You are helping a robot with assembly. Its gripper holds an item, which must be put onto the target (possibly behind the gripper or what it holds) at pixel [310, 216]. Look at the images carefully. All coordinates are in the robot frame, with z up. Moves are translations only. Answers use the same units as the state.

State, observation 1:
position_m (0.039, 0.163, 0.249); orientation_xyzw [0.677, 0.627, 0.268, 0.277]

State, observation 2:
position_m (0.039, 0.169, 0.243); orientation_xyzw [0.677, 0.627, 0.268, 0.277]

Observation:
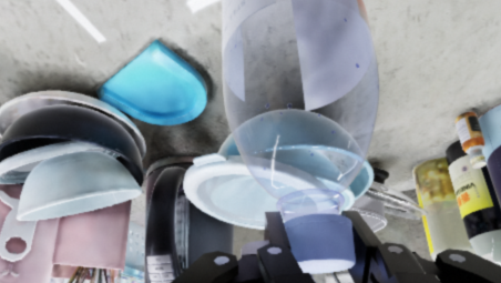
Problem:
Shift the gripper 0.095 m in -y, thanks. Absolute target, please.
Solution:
(0.039, 0.074, 0.243)
